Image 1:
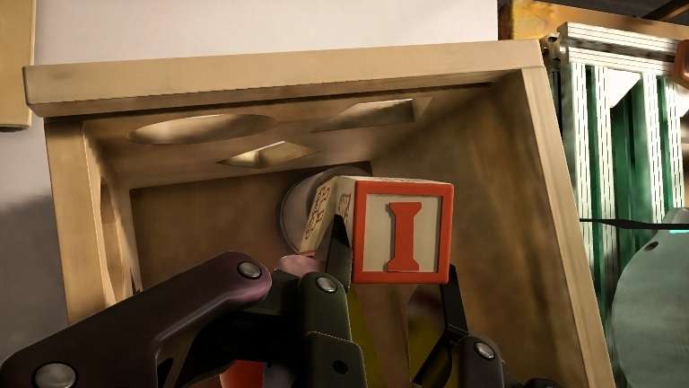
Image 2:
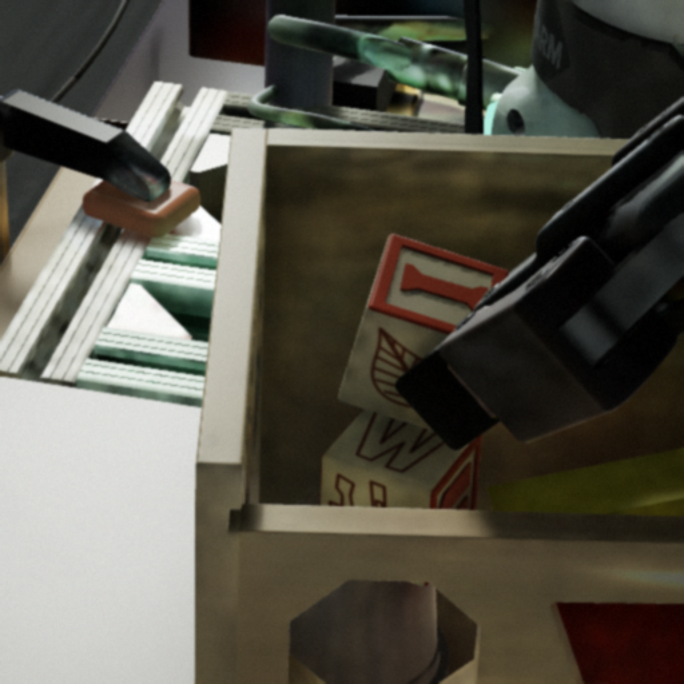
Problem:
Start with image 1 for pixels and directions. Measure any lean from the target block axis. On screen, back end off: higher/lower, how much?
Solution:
Lower, 11°
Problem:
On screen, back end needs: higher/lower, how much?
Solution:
Higher, 11°
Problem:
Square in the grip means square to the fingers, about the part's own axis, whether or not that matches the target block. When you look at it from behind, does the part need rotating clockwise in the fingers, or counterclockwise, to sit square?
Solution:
clockwise
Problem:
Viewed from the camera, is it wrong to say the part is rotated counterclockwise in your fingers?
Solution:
No
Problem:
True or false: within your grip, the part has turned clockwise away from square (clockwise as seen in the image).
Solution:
False
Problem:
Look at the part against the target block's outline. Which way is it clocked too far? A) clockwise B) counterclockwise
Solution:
B
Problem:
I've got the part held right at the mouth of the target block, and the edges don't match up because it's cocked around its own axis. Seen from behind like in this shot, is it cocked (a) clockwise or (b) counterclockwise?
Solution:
b
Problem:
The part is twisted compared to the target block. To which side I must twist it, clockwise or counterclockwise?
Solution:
Clockwise
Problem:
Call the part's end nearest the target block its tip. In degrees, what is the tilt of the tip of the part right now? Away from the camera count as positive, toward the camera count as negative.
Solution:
+9°
